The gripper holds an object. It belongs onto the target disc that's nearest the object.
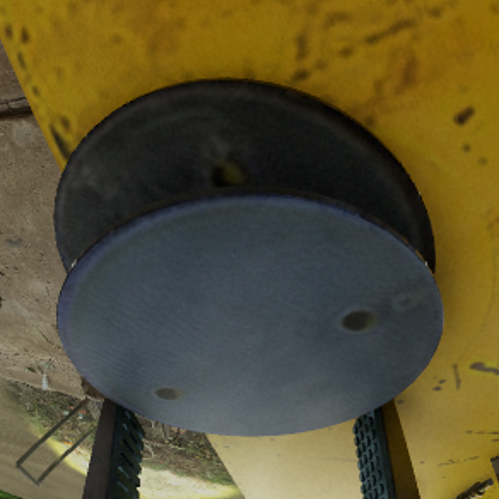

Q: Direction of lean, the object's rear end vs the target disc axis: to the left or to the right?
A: right

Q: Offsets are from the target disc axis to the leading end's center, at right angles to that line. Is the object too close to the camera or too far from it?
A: Too far

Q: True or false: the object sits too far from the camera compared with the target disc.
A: True

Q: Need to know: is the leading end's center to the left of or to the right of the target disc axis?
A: right

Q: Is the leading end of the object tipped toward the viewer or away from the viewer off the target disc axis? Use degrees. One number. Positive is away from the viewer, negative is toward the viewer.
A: -1
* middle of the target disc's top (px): [231, 281]
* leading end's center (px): [250, 354]
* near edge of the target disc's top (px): [273, 84]
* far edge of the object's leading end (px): [225, 429]
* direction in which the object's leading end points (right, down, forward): [0.02, -0.82, 0.57]
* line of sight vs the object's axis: 56°
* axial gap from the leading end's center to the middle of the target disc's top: 9.5 mm
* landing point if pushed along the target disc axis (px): [256, 324]
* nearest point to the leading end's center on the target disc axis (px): [222, 311]
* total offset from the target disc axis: 14.3 mm
